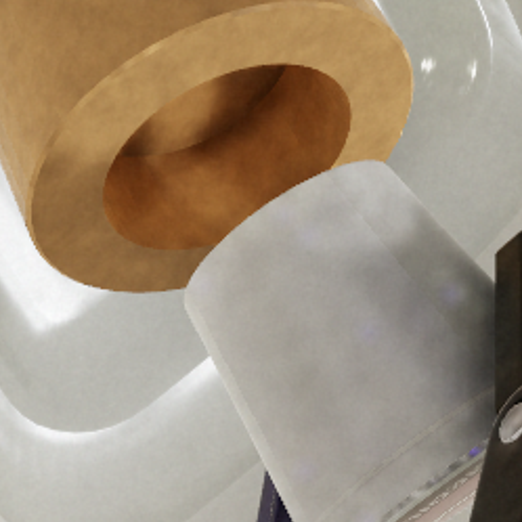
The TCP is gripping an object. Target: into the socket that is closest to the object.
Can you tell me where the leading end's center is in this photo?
(289, 238)
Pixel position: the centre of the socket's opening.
(231, 162)
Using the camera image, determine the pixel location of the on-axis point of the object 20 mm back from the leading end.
(365, 349)
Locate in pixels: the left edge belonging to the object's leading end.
(185, 308)
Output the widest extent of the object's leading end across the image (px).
248 px
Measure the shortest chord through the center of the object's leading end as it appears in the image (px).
78 px
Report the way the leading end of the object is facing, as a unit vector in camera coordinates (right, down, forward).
[-0.55, -0.76, 0.35]
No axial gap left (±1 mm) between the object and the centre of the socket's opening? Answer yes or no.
no
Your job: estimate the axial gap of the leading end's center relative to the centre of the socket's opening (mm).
17 mm
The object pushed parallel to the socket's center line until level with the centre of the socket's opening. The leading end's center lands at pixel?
(242, 154)
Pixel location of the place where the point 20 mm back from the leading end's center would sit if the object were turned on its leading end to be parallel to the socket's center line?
(348, 347)
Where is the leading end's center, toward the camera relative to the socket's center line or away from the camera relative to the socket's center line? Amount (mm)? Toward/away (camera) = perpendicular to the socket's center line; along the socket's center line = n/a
0 mm
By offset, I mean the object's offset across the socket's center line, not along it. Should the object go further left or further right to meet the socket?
left
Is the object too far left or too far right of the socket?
right
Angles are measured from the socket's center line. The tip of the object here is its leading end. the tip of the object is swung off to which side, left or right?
left
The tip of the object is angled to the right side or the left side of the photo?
It is angled to the left side.
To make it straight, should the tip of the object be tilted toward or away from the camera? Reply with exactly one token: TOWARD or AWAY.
AWAY
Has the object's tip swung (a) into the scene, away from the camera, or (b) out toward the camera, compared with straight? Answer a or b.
b
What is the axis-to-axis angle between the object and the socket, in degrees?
13.7°
